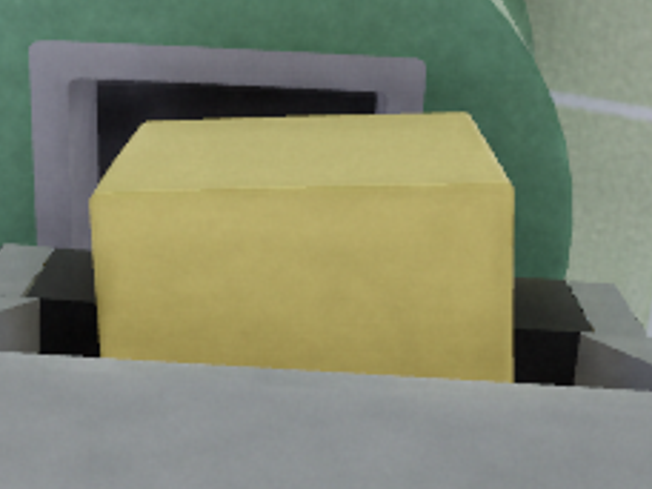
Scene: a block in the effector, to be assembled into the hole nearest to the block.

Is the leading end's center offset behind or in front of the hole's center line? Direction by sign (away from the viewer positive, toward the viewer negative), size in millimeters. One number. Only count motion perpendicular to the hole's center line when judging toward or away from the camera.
-1.4
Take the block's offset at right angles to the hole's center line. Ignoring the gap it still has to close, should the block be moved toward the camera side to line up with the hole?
No
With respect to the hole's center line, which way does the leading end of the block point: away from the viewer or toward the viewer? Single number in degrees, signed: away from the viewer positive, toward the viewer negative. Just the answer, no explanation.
9
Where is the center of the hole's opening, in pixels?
(225, 234)
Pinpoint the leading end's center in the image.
(311, 277)
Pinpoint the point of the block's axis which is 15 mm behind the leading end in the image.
(313, 321)
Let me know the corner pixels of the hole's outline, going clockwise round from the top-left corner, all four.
(67, 76), (388, 92), (368, 376), (74, 366)
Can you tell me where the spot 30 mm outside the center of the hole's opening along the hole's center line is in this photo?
(205, 360)
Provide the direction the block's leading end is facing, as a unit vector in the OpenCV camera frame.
[-0.06, -0.22, 0.97]
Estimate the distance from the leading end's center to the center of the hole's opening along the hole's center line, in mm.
12.8
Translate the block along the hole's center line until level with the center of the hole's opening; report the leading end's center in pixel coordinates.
(311, 229)
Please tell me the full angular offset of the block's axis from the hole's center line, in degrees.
9
